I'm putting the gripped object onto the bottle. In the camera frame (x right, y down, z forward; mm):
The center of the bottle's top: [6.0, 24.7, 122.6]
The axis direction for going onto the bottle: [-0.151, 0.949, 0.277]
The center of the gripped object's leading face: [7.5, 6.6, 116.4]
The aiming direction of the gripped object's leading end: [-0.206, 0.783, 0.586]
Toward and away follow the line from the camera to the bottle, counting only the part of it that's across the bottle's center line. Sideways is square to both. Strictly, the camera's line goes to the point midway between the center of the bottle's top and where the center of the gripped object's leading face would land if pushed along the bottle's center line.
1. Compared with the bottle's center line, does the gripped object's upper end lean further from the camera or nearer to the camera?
Nearer

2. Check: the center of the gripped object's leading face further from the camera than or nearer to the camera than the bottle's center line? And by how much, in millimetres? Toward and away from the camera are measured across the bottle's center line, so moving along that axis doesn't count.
1.1 mm nearer

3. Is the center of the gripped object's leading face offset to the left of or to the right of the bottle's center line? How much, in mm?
1.3 mm left

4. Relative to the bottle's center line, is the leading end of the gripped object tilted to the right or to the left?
Left
